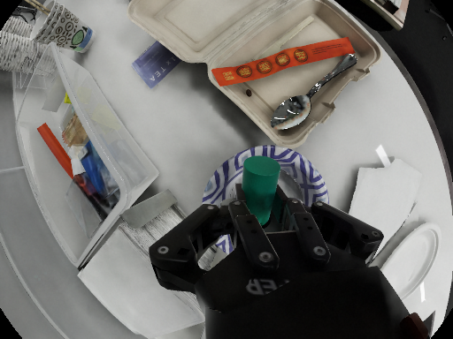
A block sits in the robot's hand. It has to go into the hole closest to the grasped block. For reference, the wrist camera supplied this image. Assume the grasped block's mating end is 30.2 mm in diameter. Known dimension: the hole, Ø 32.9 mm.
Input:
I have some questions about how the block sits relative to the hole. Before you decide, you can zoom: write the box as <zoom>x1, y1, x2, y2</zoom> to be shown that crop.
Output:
<zoom>200, 140, 310, 250</zoom>
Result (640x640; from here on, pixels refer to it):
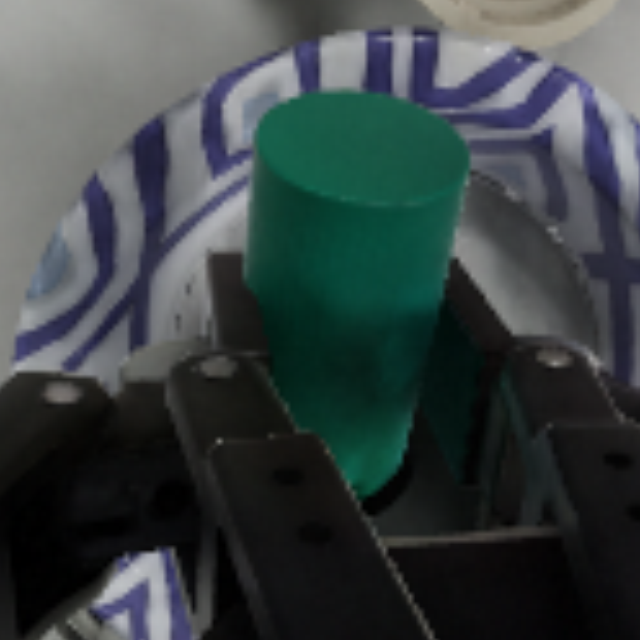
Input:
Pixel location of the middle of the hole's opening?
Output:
x=321, y=468
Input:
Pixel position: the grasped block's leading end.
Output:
x=316, y=438
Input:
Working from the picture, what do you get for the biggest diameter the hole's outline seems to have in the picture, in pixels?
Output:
189
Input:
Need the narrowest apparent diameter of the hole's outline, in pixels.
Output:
119
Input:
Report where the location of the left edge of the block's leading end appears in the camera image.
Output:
x=227, y=441
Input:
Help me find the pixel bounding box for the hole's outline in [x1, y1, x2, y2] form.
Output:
[229, 411, 415, 534]
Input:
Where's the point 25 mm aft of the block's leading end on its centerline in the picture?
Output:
x=336, y=329
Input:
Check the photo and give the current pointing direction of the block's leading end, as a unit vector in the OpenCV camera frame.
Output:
[-0.03, 0.84, 0.55]
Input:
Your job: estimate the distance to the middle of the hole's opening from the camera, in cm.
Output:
18.8 cm
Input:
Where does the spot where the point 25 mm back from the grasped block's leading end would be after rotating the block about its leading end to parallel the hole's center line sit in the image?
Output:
x=291, y=316
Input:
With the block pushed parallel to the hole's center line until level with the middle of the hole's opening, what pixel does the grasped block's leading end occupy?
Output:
x=322, y=470
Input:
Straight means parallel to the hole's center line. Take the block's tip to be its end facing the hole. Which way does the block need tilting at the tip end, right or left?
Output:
Right
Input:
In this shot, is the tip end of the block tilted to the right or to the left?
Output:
It's tilted to the left.
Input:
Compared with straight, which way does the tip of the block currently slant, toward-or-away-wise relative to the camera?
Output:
Away from the camera
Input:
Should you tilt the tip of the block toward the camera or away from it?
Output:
toward
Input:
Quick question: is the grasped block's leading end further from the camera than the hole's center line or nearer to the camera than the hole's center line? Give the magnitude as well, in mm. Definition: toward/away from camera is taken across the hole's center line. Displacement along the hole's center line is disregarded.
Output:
0.4 mm nearer
